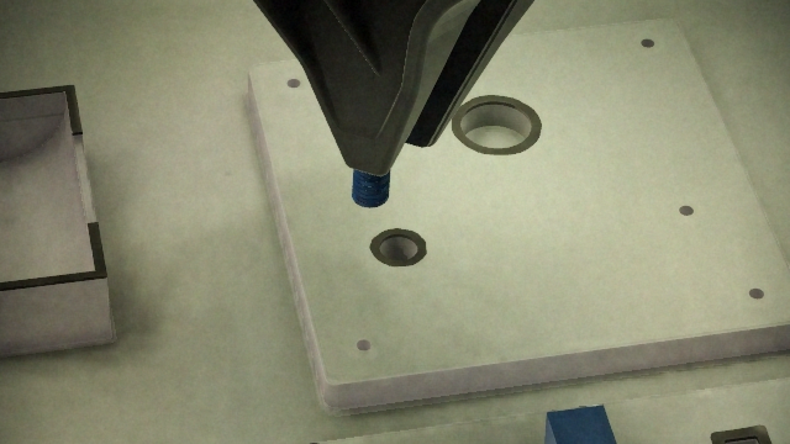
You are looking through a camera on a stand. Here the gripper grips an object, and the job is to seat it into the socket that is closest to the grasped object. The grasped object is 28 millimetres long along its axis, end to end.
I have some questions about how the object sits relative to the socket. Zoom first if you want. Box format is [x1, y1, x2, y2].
[250, 130, 420, 300]
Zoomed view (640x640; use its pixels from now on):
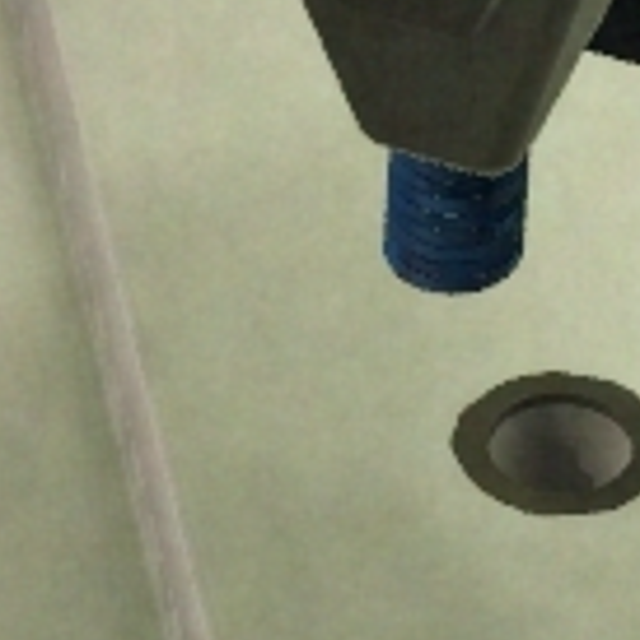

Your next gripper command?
Shift the object 6.8 mm right and 2.2 mm away from the camera. Then push it straight in.

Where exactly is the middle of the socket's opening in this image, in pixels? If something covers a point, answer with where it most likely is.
(560, 443)

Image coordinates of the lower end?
(453, 252)

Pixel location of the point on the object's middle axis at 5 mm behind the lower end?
(457, 191)

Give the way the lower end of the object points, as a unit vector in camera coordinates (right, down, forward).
[-0.05, 0.72, 0.69]

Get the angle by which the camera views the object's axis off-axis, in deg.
47

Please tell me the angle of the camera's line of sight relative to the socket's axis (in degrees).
46

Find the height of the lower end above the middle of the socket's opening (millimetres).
17.7

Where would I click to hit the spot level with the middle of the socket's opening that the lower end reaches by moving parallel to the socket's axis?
(447, 465)

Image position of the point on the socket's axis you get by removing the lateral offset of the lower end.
(568, 230)
